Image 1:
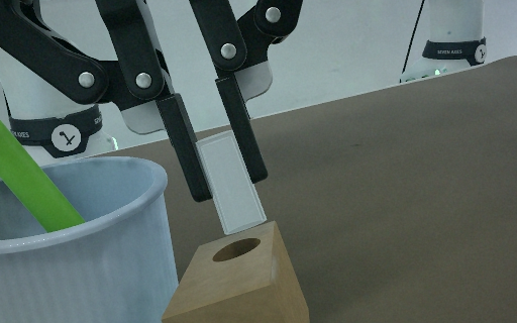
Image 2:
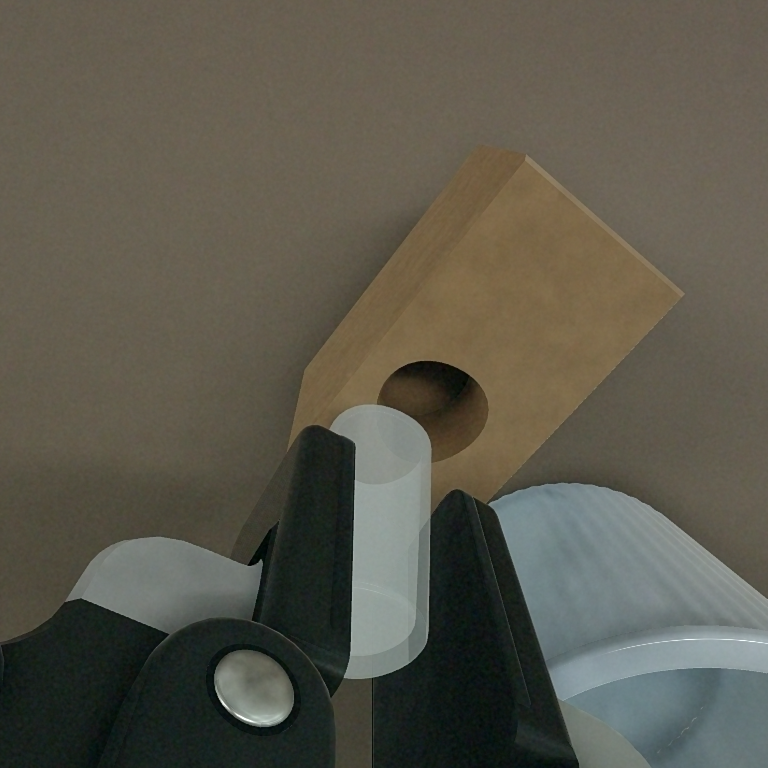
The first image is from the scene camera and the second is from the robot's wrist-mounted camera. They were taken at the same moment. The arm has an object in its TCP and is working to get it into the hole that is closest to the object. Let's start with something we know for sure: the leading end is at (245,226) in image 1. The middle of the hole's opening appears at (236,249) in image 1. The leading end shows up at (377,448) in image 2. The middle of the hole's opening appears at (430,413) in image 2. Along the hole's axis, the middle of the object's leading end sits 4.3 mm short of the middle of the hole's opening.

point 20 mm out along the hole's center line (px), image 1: (215,196)
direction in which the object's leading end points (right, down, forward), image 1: [0.33, 0.94, 0.00]
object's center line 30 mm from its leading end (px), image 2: (360,603)
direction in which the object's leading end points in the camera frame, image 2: [0.05, -0.48, 0.87]
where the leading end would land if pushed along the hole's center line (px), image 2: (376,435)
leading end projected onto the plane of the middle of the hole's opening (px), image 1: (250,237)
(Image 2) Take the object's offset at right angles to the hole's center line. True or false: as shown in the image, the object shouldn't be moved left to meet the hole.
True
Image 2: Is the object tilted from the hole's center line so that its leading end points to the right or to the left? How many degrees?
right, 6°
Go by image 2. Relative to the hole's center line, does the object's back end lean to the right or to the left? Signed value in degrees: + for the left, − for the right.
+6
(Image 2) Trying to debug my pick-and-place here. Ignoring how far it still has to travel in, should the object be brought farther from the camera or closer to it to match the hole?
Closer
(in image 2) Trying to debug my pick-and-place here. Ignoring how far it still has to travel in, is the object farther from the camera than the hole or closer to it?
Farther
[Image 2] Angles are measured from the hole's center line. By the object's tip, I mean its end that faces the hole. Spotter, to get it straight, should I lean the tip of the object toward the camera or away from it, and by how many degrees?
Away from the camera, 6°
